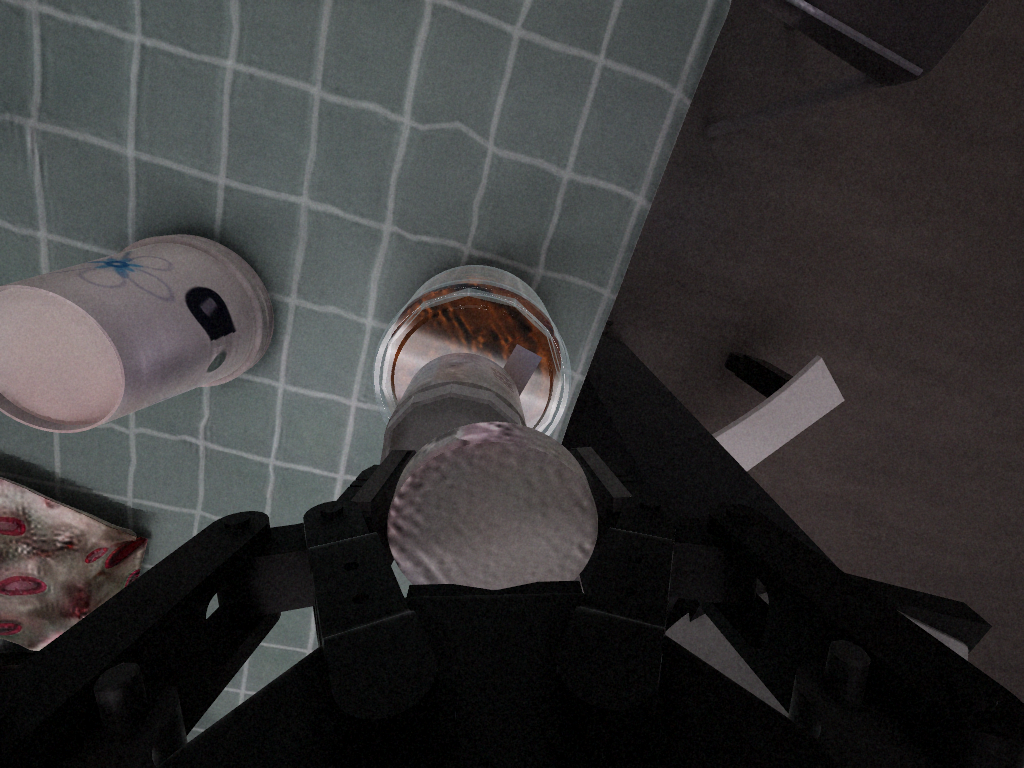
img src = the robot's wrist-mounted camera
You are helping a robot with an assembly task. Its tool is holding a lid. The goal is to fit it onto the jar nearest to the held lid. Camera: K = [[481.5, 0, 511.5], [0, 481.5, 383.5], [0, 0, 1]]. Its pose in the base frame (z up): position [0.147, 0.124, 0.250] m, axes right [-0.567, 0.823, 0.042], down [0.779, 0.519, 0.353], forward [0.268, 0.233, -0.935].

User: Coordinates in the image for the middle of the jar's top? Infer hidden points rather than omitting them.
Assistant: (455, 462)
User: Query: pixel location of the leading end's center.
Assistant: (493, 509)
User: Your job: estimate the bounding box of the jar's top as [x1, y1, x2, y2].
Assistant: [381, 393, 529, 523]
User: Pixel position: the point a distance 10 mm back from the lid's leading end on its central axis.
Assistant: (493, 533)
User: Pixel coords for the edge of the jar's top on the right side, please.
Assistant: (530, 465)
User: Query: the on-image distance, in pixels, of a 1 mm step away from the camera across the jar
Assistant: 2.7
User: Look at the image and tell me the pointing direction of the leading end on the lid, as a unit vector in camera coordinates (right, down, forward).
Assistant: [-0.04, -0.37, 0.93]
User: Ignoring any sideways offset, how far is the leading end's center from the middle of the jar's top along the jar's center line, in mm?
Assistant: 25.1 mm
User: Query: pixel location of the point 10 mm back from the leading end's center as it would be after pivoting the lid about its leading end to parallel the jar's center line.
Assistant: (493, 532)
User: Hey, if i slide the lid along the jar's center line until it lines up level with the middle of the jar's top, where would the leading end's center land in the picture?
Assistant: (492, 463)
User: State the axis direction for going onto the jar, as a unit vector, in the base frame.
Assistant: [0.00, 0.00, -1.00]
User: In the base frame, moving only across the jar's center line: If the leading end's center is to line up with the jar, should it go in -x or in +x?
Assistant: +x
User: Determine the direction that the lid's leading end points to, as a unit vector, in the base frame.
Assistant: [-0.01, -0.01, -1.00]
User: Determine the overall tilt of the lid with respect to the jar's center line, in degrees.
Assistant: 1
